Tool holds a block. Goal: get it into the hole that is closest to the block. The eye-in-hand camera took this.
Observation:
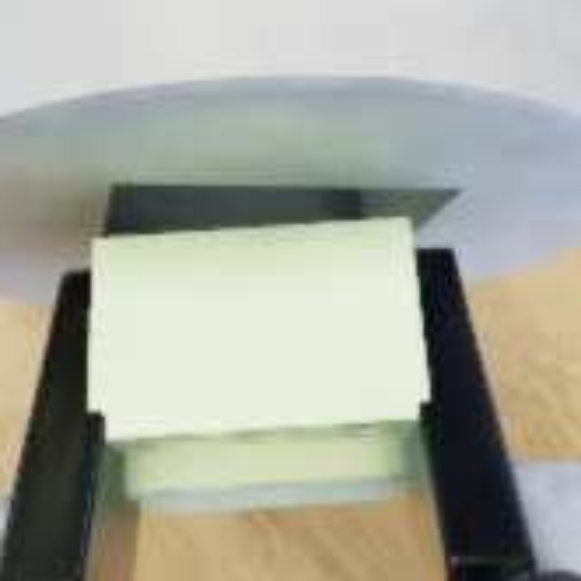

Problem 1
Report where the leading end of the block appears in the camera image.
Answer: (261, 271)
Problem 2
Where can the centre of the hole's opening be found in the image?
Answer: (261, 237)
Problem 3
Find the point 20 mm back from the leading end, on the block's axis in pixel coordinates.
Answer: (269, 458)
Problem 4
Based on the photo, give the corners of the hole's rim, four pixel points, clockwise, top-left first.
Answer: (111, 183), (464, 189), (367, 275), (95, 276)
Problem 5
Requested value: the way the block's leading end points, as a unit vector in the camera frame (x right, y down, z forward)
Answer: [-0.06, -0.89, 0.45]
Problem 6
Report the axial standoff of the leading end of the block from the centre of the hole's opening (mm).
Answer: 4.8 mm
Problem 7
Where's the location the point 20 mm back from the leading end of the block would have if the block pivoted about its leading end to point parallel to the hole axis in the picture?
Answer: (269, 458)
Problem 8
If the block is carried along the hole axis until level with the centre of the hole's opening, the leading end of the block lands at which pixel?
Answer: (259, 229)
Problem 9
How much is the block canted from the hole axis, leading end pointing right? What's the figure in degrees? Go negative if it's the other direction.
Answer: 0
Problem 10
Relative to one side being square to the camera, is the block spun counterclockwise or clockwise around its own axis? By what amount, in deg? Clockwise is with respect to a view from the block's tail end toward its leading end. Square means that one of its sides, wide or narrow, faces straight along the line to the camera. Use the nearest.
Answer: counterclockwise, 3°
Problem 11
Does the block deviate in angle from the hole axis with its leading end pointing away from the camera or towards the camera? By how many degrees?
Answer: away, 2°
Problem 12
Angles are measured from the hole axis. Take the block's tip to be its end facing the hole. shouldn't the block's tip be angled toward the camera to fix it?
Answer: yes
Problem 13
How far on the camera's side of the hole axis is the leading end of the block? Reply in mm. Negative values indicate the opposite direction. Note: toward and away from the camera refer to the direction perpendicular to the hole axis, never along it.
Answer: +3.1
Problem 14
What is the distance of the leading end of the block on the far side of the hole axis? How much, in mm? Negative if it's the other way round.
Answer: -3.1
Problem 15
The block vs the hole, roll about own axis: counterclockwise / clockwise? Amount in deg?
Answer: counterclockwise, 14°
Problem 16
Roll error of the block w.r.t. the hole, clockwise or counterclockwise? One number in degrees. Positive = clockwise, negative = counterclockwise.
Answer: -14
